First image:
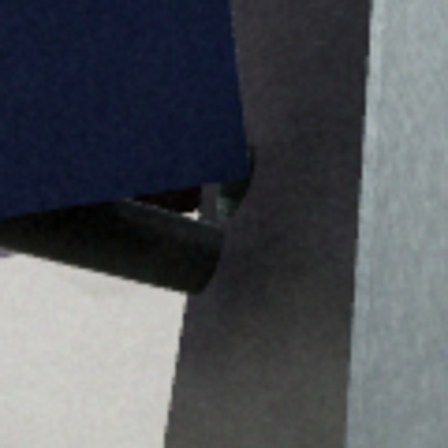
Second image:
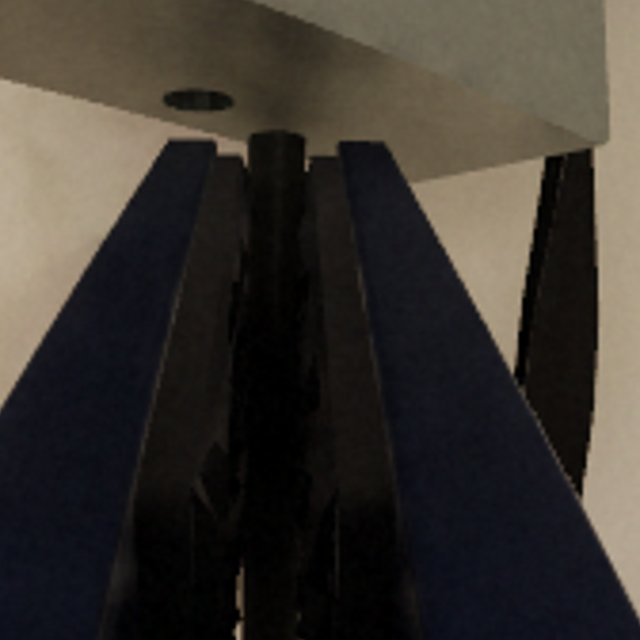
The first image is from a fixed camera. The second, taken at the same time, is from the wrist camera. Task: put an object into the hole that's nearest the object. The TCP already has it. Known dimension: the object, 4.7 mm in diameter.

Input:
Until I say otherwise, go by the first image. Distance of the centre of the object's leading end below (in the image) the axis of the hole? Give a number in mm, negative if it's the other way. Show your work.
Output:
Leading end at [205, 260], hole at [236, 182]
Gap along the axis ≈ 1.7 mm
Pushed straight in, it lands at [231, 267]
Its miss has a component of 83.0 px down in the image
Scale that way ≈ 15.02 px/mm
Offset = 83.0 / 15.02 = 5.5 mm
So: 5.5
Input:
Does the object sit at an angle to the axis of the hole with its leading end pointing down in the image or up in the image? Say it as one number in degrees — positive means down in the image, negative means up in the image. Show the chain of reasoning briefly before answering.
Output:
Leading end at [205, 260]
10 mm back along its center line: [35, 215]
If it were straight, that would be at [36, 213]
The difference has a component of 2.1 px down in the image
At about 17.25 px/mm, that's 2.1 / 17.25 = 0.1 mm
Its tail end leans asin(0.1 / 10) = 1° that way, so its leading end points up in the image
So: -1
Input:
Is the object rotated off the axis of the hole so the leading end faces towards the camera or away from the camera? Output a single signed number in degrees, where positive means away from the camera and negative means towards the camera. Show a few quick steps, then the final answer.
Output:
If it were straight, the object would be seen about 73° from end-on
It's seen about 72° from end-on
Its tail end leans 73 - 72 = 1° towards the camera, so its leading end points away from the camera
So: 1
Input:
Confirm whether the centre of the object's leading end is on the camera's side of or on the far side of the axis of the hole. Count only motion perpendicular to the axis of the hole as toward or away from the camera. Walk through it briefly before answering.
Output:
The first image: leading end at [205, 260], hole at [236, 182]
The second image: leading end at [277, 138], hole at [198, 101]
Let g be the gap along the axis, d the offset away from the first image's camera, and s the offset downward in the first image
s ≈ 5.5 mm
In the first image it looks 0.0 mm out along the axis: 0.96 g + 0.29 d - 0.01 s = 0.0
In the second image it looks 6.6 mm across the axis (right is positive): -0.96 d + 0.28 s = 6.6
Solving: g = 1.6 mm, d = -5.3 mm
So: camera's side
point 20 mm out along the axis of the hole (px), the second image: [187, 354]
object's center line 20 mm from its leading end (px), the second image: [273, 383]
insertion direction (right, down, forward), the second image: [0.02, -1.00, 0.09]
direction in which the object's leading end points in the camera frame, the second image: [0.01, -1.00, 0.08]
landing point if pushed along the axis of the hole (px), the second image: [277, 119]
